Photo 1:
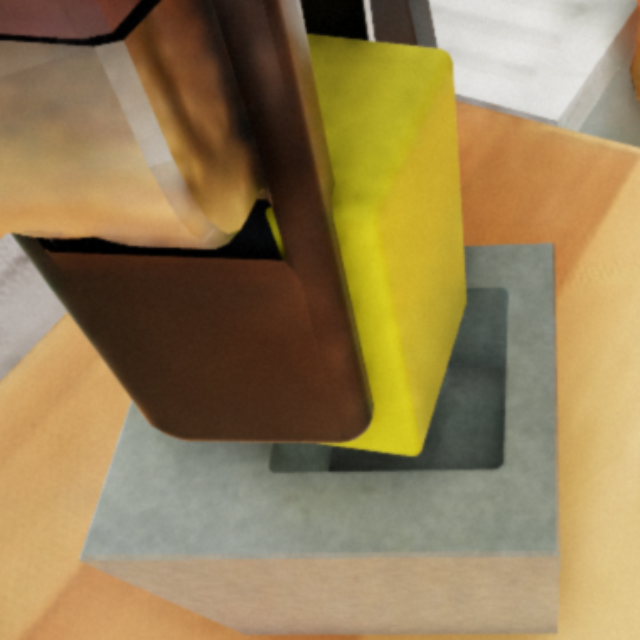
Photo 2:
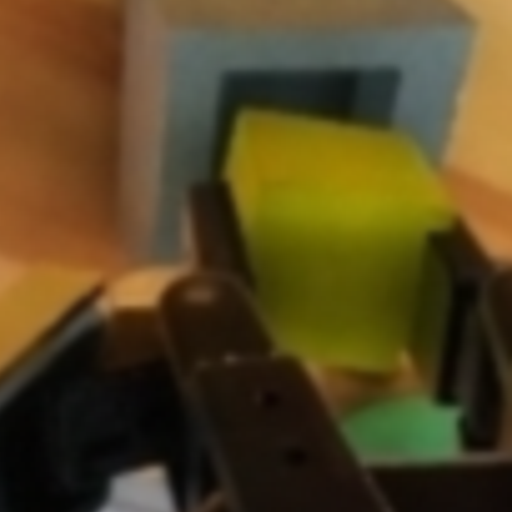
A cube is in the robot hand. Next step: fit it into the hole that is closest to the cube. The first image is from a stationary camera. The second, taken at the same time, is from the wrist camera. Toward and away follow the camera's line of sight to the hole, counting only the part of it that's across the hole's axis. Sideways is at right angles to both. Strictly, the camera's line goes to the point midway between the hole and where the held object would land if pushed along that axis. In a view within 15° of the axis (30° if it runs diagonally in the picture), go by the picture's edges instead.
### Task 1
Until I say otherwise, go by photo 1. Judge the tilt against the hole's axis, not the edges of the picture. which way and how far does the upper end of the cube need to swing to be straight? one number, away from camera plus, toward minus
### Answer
-5.0°
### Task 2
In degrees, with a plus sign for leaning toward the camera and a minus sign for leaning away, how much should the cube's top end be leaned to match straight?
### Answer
+5.0°
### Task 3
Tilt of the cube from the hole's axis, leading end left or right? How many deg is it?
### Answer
7.8° left
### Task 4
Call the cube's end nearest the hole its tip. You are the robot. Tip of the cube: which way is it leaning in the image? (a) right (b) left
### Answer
b
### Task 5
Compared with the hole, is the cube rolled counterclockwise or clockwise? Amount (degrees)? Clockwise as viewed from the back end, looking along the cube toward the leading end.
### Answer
7.7° clockwise
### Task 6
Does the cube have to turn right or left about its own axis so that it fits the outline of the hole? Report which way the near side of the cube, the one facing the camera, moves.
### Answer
Right
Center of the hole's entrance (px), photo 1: (395, 373)
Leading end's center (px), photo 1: (337, 359)
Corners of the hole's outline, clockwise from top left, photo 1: (304, 293), (508, 286), (503, 469), (266, 473)
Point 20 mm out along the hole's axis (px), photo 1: (346, 248)
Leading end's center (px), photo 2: (302, 199)
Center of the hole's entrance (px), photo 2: (299, 154)
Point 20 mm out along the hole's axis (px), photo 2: (334, 214)
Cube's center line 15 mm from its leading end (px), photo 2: (317, 239)
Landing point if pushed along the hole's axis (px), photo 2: (296, 188)
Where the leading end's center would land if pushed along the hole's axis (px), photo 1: (347, 378)
